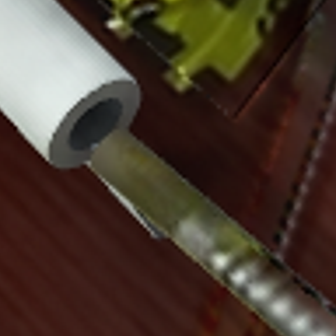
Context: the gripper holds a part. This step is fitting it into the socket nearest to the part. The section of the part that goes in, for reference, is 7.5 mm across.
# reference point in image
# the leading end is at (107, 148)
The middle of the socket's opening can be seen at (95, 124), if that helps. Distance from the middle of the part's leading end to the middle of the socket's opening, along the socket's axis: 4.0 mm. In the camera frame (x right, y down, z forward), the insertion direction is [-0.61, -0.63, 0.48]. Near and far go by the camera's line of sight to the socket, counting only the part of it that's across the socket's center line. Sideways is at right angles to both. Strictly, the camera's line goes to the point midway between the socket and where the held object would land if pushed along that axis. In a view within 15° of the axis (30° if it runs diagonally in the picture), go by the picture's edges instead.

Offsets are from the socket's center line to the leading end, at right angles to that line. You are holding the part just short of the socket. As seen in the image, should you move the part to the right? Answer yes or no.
Yes

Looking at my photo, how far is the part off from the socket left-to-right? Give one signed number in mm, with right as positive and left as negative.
-1.1 mm

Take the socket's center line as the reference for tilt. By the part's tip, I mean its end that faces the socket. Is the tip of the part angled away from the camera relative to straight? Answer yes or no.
no

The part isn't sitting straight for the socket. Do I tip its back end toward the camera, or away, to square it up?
Toward

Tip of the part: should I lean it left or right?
Right.

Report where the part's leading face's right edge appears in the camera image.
(125, 129)

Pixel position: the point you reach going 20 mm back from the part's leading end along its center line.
(213, 238)

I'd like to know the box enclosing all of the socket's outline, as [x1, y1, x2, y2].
[67, 98, 122, 150]

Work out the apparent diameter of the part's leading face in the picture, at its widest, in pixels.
53

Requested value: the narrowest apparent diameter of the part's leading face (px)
20

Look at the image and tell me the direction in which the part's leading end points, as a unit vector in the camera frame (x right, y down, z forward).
[-0.71, -0.59, 0.39]

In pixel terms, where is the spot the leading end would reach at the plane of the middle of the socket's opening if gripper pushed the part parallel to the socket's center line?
(90, 130)

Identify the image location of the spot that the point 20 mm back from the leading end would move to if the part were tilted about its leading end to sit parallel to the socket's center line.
(200, 246)

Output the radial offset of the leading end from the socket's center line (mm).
1.1
